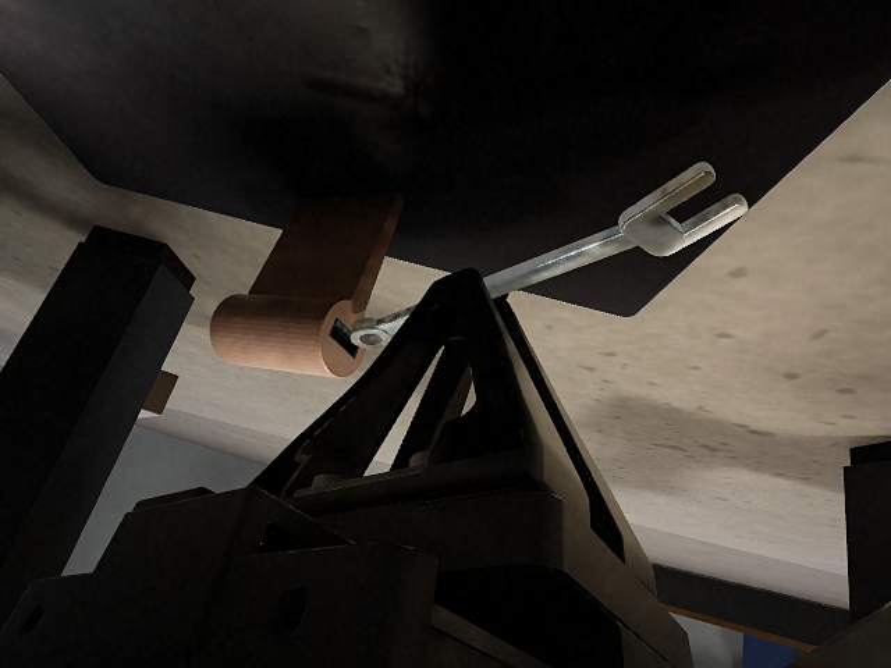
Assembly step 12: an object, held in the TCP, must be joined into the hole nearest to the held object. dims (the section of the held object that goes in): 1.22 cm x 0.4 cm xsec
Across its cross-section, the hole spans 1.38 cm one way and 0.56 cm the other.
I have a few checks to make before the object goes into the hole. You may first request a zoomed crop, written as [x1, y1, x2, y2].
[280, 270, 420, 410]
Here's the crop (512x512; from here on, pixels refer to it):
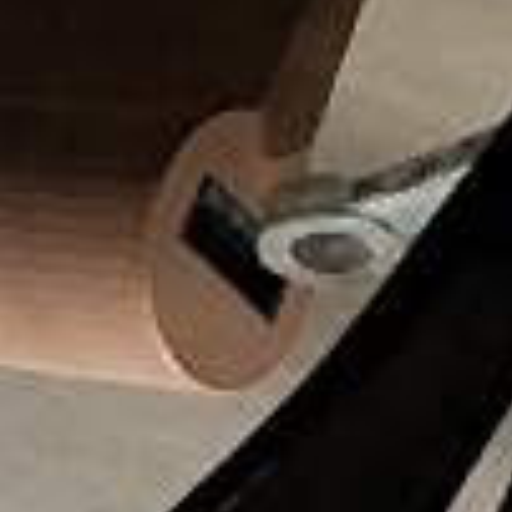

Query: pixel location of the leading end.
(278, 253)

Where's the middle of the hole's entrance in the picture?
(240, 250)

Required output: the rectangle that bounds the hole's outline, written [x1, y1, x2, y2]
[187, 181, 289, 315]

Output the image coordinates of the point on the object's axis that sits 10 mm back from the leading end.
(367, 219)

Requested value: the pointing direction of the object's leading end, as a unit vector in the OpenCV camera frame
[-0.83, 0.29, 0.48]

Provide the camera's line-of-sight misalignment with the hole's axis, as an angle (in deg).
53

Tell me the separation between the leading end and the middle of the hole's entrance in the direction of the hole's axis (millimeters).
4.0

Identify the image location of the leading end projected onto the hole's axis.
(278, 253)

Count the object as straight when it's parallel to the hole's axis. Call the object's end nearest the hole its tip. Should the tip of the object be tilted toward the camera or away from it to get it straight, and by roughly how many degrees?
Toward the camera, 6°

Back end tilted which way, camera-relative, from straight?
Toward the camera.

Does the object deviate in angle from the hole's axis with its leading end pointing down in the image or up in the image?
down
